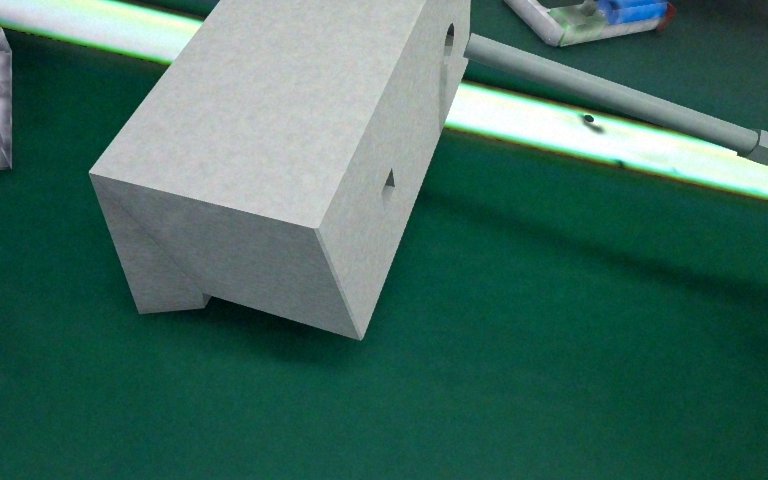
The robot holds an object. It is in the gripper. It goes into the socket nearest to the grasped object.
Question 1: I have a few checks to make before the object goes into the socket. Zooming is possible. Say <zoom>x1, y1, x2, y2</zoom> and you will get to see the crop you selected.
<zoom>360, 0, 560, 200</zoom>
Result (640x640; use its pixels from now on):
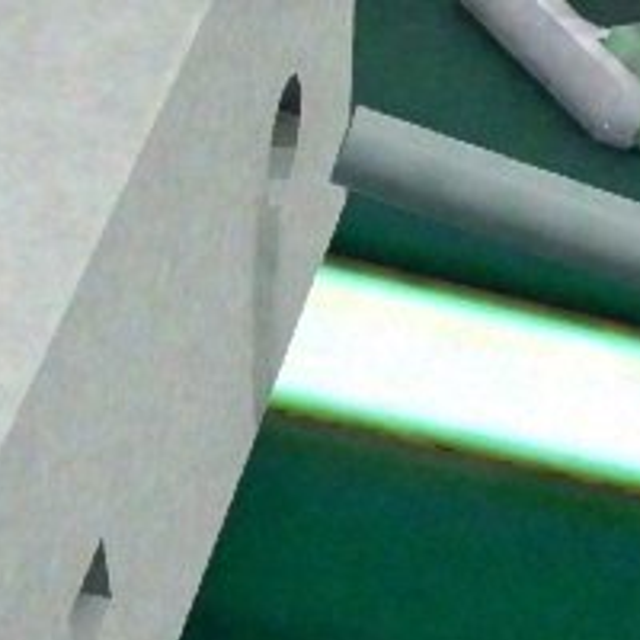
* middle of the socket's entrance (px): (284, 141)
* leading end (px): (343, 144)
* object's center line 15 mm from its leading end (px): (497, 197)
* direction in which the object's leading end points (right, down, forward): [-0.95, -0.32, -0.03]
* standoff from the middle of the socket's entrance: 6.9 mm
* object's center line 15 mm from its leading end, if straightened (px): (508, 166)
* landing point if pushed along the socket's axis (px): (270, 134)
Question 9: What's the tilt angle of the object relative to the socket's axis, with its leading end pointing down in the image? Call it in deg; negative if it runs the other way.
-11
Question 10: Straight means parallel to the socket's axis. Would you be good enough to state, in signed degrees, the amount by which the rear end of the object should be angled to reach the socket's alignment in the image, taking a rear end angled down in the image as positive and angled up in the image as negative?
-11°
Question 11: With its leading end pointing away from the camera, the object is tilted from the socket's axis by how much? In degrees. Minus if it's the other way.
-14
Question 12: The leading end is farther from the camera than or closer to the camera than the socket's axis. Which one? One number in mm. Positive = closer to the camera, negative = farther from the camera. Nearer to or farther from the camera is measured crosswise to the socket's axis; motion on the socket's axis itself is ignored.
6.5
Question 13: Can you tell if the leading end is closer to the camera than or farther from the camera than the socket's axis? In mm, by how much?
6.5 mm closer
